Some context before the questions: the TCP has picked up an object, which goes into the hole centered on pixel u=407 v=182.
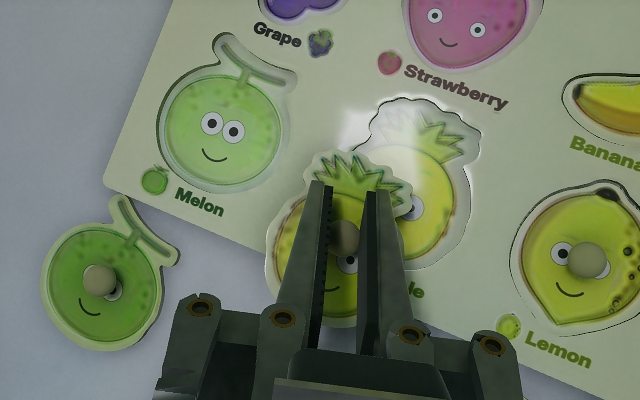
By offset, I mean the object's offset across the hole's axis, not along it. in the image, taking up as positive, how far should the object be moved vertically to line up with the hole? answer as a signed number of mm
+20 mm
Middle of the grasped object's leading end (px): (339, 237)
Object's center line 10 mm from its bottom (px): (341, 234)
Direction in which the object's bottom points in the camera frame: [-0.04, 0.16, 0.99]
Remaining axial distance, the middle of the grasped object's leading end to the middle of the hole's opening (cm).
Can't tell exactly when looking along the axis: roughly 0.5 to 3 cm. A side view would help.
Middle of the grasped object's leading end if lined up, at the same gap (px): (407, 180)
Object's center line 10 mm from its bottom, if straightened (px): (336, 236)
